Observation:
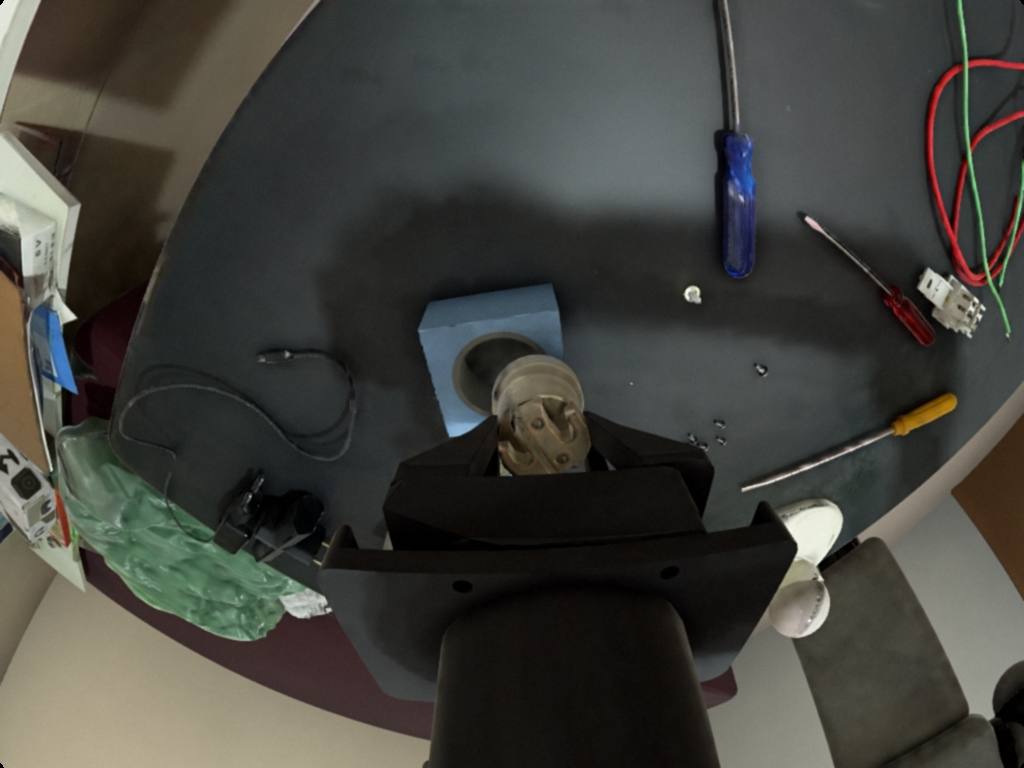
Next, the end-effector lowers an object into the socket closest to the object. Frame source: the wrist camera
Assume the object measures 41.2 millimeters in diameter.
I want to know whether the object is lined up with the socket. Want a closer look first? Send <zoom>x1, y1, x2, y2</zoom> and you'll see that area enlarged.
<zoom>410, 230, 690, 510</zoom>
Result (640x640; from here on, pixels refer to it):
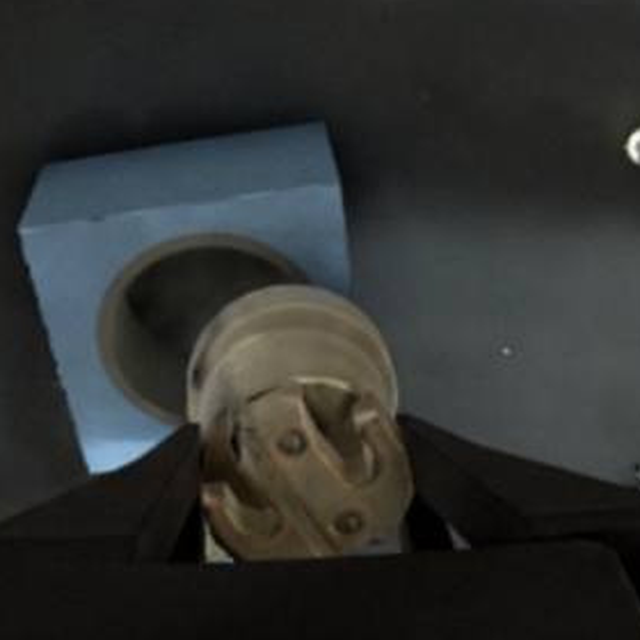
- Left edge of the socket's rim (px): [109, 344]
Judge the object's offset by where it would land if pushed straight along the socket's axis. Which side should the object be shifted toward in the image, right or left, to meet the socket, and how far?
Left, 15.3 mm
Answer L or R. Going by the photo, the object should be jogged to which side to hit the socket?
L
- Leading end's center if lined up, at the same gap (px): [211, 365]
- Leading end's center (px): [289, 380]
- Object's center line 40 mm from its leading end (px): [303, 484]
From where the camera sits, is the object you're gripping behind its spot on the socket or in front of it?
Behind
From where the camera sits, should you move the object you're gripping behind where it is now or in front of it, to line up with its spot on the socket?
In front
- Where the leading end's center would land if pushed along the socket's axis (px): [286, 352]
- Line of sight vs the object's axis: 26°
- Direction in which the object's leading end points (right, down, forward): [0.00, -0.40, 0.91]
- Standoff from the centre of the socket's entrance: 10.1 mm
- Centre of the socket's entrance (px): [212, 338]
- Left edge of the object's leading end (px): [186, 385]
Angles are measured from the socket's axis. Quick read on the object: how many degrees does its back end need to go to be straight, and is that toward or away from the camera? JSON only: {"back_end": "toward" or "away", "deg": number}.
{"back_end": "away", "deg": 9}
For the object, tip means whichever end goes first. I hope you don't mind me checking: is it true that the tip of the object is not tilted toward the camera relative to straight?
Yes
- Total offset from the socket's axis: 15.9 mm
